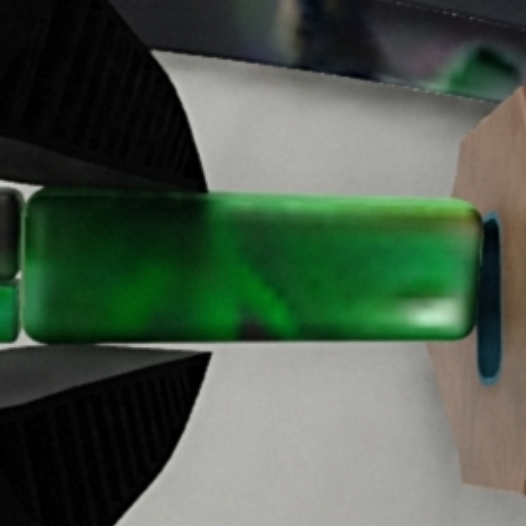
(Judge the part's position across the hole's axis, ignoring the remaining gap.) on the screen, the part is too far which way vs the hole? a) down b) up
b

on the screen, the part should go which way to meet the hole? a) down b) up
a
